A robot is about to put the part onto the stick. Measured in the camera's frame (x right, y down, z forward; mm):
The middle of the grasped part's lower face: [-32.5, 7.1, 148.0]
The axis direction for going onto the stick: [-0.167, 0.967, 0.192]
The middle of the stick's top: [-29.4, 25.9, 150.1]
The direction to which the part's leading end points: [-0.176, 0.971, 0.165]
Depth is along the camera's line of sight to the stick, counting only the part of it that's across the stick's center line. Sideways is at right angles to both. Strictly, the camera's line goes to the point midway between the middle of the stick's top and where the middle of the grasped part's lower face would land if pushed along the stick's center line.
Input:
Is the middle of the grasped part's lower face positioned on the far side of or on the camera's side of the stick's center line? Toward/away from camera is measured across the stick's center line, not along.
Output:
far side
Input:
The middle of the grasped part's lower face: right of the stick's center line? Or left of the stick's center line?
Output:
left
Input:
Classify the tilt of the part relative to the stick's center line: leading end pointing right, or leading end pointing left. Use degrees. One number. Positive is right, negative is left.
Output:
-1
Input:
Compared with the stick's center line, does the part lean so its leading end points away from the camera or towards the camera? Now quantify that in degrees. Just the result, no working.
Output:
towards, 1°
